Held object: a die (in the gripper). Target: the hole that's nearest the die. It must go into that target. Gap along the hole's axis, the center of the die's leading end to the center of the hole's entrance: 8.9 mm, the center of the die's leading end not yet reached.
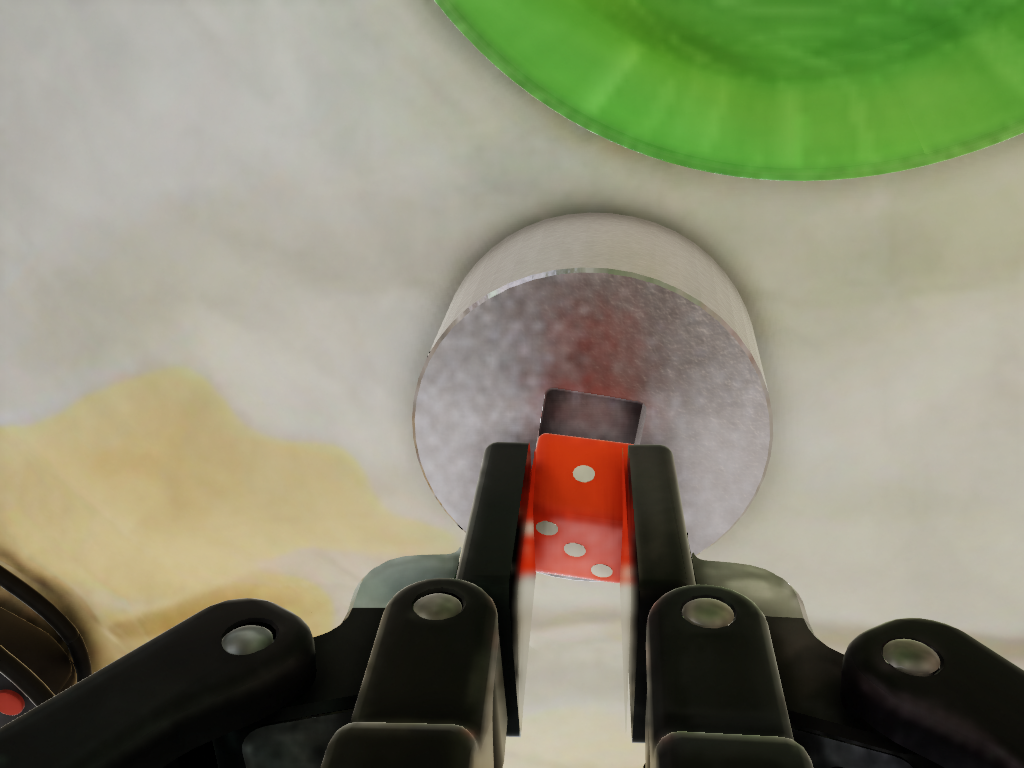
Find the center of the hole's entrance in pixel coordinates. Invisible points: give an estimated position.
[588, 438]
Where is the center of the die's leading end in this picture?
[587, 468]
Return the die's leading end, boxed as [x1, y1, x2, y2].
[537, 428, 642, 507]
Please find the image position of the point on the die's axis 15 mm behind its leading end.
[575, 546]
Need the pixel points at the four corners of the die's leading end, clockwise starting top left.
[539, 428], [642, 441], [633, 507], [537, 494]
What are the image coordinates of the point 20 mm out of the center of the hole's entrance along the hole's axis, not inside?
[582, 508]
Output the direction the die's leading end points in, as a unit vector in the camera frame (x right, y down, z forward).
[0.17, -0.69, 0.71]
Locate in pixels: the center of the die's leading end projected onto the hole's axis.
[585, 467]
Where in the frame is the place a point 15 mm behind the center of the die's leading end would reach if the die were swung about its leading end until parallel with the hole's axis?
[582, 524]
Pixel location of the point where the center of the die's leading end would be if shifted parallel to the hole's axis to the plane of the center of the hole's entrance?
[590, 439]
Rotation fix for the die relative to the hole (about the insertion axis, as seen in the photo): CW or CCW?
CW
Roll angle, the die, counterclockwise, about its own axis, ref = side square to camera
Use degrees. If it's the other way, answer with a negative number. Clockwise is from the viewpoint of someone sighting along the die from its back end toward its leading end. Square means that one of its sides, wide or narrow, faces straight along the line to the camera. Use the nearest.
3
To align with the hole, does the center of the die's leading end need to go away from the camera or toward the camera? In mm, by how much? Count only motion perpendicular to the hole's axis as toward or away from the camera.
Toward, 0.1 mm
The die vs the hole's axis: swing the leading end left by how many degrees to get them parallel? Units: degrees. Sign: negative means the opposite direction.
3
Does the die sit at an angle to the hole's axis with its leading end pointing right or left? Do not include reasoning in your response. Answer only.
Right
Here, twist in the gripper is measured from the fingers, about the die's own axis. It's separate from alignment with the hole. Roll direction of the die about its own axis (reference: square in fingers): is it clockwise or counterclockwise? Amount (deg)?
Clockwise, 2°
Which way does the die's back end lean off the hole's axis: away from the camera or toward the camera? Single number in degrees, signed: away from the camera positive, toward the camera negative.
17
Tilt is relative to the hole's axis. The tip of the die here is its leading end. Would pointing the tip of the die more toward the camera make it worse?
Yes
